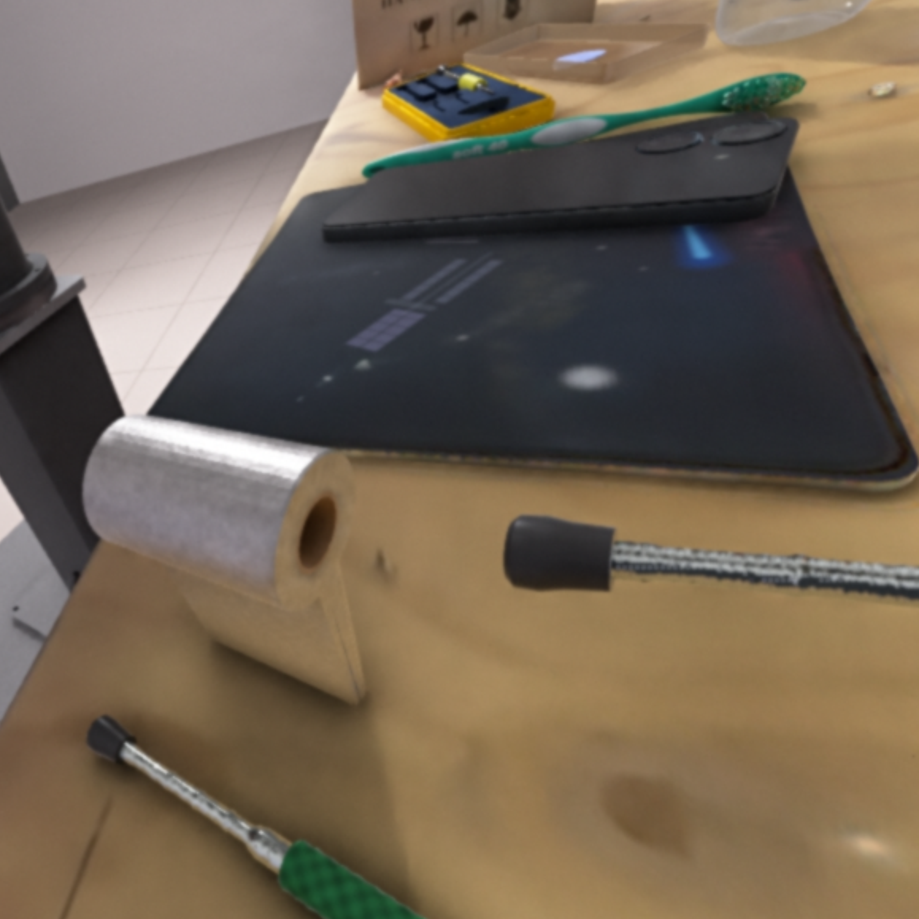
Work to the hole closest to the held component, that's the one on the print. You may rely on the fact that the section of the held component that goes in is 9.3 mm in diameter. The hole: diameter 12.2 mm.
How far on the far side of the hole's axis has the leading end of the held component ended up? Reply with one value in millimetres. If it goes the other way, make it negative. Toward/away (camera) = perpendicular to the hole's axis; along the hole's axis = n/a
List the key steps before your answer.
Leading end at (511, 550), hole at (318, 533)
Gap along the axis ≈ 27.3 mm
Pushed straight in, it lands at (310, 500)
Its miss has a component of 16.5 px towards the camera
Scale that way ≈ 2.62 px/mm
Offset = 16.5 / 2.62 = 6.3 mm
Final answer: -6.3
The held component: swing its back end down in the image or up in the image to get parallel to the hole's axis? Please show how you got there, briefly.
Leading end at (511, 550)
20 mm back along its center line: (739, 571)
If it were straight, that would be at (730, 605)
The difference has a component of 35.3 px up in the image
At about 9.86 px/mm, that's 35.3 / 9.86 = 3.6 mm
Its back end leans asin(3.6 / 20) = 10° that way, so its leading end points down in the image
Final answer: Down
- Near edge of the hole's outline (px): (302, 529)
